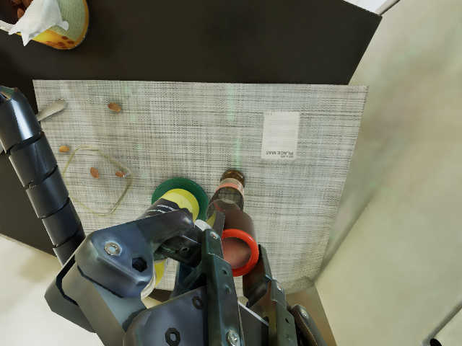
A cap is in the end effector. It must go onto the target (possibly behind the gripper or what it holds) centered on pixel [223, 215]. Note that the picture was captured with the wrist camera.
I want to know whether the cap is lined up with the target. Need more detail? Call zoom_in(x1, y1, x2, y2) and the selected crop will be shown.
zoom_in(180, 180, 280, 280)
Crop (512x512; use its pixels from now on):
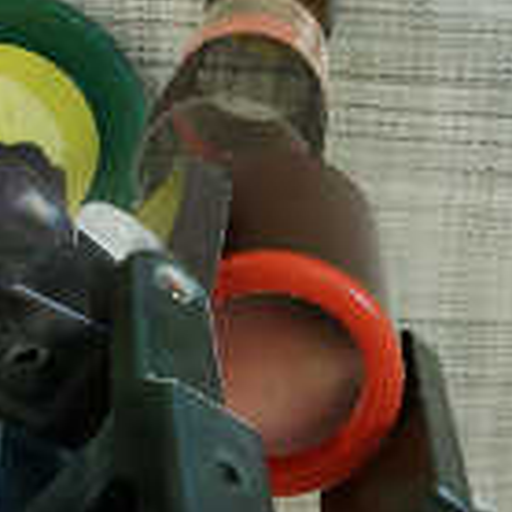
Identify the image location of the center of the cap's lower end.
(270, 253)
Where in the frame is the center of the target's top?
(222, 182)
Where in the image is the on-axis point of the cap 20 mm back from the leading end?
(264, 316)
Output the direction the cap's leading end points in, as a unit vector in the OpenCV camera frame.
[0.05, -0.22, 0.97]
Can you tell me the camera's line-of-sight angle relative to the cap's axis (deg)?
28
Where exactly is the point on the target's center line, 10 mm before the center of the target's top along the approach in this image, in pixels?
(214, 208)
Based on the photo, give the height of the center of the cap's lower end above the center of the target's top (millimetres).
6.5
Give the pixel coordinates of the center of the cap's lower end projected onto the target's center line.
(217, 199)
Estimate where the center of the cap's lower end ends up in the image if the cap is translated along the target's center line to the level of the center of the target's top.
(273, 235)
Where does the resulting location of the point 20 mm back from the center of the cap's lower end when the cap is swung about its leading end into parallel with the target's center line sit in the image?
(257, 320)
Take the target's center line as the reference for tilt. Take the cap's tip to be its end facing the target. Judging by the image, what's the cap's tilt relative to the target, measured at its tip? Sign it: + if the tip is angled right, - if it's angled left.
-3°
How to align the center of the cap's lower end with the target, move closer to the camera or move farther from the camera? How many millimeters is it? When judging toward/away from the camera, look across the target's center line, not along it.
7.3 mm closer
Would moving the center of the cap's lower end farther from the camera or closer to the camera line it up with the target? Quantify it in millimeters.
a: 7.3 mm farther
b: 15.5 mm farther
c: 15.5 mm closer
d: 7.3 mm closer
d
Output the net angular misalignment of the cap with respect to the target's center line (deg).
4
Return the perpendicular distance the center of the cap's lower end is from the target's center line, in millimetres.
13.1
